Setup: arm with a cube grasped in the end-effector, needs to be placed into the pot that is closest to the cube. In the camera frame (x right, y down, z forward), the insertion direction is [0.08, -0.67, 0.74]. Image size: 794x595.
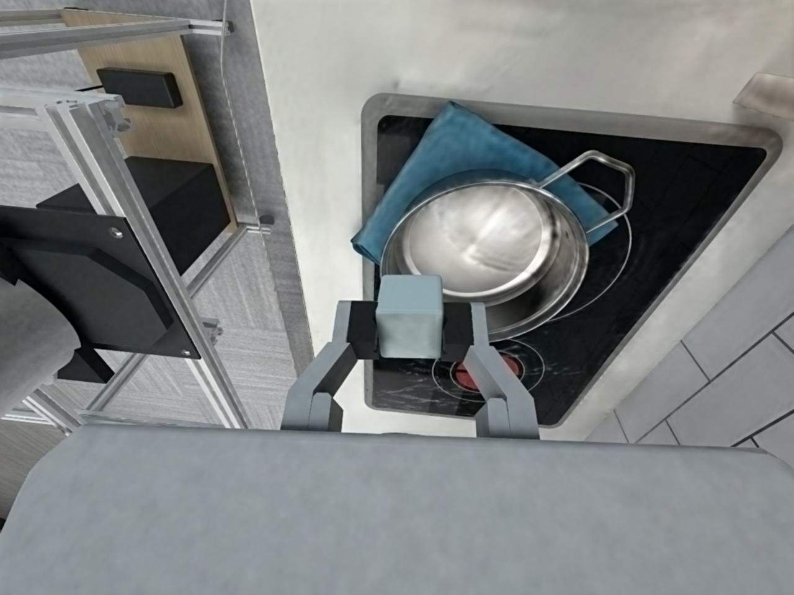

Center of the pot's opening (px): (478, 278)
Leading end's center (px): (412, 296)
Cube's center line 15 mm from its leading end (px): (410, 321)
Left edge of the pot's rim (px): (383, 283)
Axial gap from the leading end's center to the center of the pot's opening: 29.4 mm
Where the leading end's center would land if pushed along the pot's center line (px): (415, 256)
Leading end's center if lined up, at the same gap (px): (485, 320)

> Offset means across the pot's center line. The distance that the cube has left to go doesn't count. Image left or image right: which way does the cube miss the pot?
Image left

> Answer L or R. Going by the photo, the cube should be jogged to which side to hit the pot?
R

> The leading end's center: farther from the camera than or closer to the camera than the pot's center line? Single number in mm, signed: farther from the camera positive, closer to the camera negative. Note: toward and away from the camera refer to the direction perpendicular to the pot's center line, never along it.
-15.7
